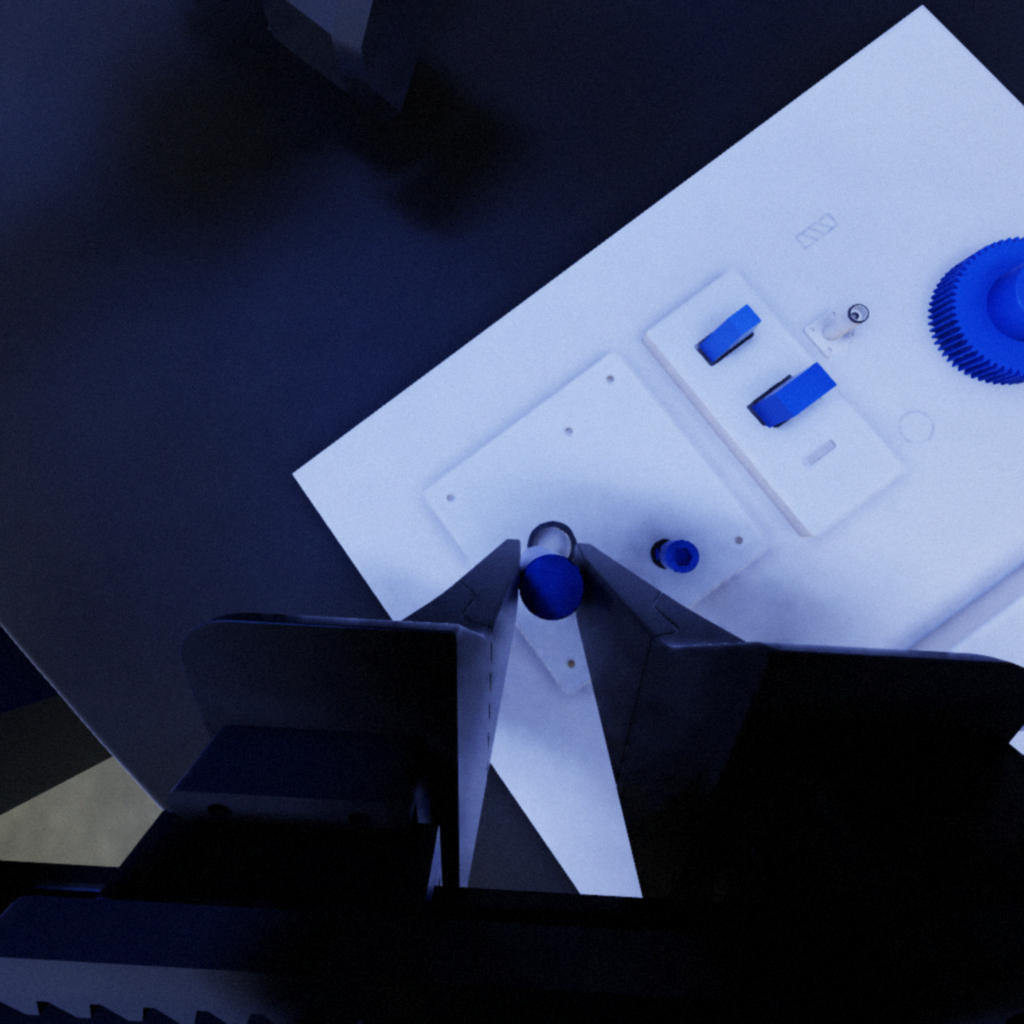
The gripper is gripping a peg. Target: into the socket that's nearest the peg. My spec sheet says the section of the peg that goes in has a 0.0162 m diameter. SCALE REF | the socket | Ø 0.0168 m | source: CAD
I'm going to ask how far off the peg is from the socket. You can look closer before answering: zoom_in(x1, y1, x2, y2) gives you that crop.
zoom_in(480, 480, 590, 590)
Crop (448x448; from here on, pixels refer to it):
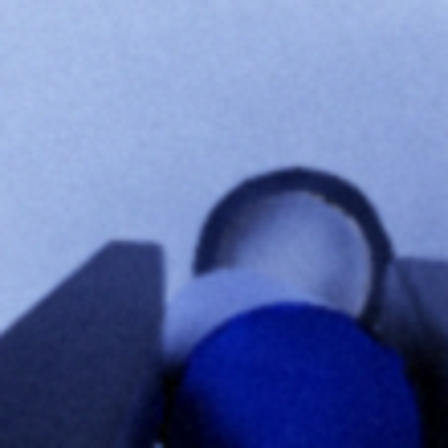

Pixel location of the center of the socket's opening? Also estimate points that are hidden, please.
[293, 270]

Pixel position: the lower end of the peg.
[236, 355]

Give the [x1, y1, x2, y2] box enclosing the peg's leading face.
[149, 268, 324, 443]

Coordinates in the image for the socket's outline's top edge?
[292, 191]

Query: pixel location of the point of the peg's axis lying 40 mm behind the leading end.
[277, 413]

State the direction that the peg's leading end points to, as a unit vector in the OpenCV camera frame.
[0.00, 0.05, 1.00]

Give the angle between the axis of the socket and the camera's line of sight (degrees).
3 deg

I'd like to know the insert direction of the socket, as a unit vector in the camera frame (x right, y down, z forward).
[0.05, 0.07, 1.00]

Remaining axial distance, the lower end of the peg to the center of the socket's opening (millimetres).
Unclear when looking along the axis: about 11 to 28 mm. A side view would help.

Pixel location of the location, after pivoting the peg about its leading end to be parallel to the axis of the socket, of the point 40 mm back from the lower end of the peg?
[246, 404]

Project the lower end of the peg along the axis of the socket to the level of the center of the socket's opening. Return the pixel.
[233, 336]

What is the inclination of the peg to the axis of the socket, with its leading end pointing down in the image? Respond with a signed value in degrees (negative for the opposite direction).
-1

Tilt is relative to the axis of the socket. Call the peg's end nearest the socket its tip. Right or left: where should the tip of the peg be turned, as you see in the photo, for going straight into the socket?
right

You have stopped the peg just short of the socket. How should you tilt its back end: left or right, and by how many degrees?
Left, 3°

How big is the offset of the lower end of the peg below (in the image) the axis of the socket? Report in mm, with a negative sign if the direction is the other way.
+7.2

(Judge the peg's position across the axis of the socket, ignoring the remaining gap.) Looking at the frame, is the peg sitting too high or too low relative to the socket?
Too low
